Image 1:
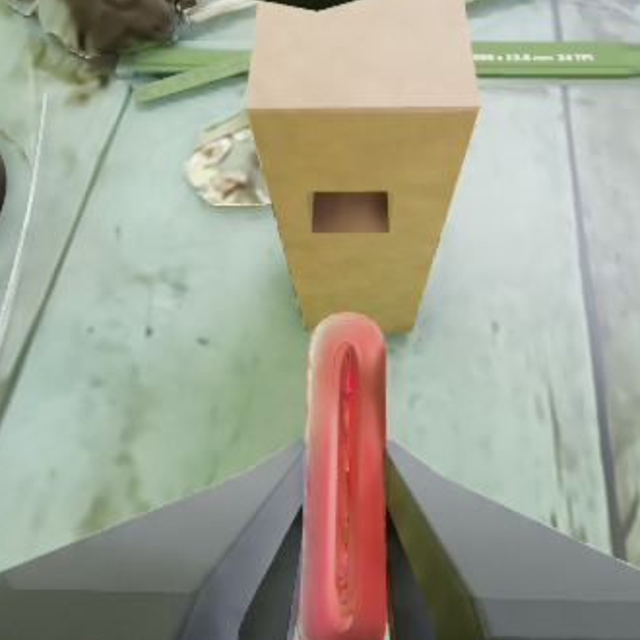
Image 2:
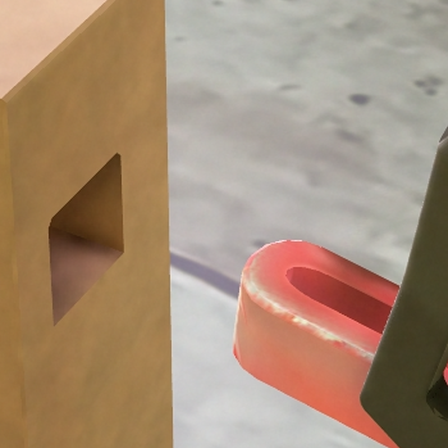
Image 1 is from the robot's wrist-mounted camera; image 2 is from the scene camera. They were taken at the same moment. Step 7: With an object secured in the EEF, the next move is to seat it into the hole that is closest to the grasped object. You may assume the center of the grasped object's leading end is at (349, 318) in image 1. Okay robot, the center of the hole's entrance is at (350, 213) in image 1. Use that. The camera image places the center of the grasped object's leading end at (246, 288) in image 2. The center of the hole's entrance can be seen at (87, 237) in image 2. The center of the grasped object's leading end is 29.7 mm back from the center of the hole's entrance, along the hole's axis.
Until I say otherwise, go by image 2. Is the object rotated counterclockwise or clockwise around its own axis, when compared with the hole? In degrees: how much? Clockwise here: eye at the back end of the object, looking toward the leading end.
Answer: 3° counterclockwise
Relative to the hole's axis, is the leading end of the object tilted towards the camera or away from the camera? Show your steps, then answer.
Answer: If it were straight, the object would be seen about 68° from end-on
It's seen about 73° from end-on
Its back end leans 73 - 68 = 5° away from the camera, so its leading end points towards the camera
=> towards
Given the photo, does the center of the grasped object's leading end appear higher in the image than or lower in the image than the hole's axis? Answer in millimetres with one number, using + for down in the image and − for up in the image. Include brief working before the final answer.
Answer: Leading end at (246, 288), hole at (87, 237)
Gap along the axis ≈ 29.7 mm
Pushed straight in, it lands at (86, 230)
Its miss has a component of 6.6 px up in the image
Scale that way ≈ 6.17 px/mm
Offset = 6.6 / 6.17 = 1.1 mm
=> -1.1
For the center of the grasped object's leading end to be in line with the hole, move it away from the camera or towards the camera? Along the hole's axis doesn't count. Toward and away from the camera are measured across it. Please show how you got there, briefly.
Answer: Image 2: leading end at (246, 288), hole at (87, 237)
Image 1: leading end at (349, 318), hole at (350, 213)
Let g be the gap along the axis, d the offset away from image 2's camera, and s the offset downward in image 2
s ≈ -1.1 mm
In image 2 it looks 26.3 mm out along the axis: 0.9 g + 0.43 d = 26.3
In image 1 it looks -0.2 mm across the axis (right is positive): 0.73 d - 0.69 s = -0.2
Solving: g = 29.8 mm, d = -1.3 mm
=> away
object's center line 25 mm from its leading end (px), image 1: (347, 431)
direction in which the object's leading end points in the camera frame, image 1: [0.02, -0.94, 0.35]
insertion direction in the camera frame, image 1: [0.00, -0.88, 0.48]
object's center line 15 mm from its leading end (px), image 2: (327, 330)
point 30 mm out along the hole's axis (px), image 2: (247, 296)
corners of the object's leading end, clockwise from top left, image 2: (267, 233), (256, 306), (225, 342), (235, 270)
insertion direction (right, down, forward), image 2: [-0.88, -0.32, 0.36]
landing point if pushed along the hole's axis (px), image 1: (349, 210)
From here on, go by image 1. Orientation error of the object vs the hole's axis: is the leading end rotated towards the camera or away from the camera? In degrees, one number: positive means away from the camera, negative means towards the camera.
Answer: -8
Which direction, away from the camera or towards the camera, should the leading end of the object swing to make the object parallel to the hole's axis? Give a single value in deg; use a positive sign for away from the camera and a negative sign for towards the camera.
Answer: 8
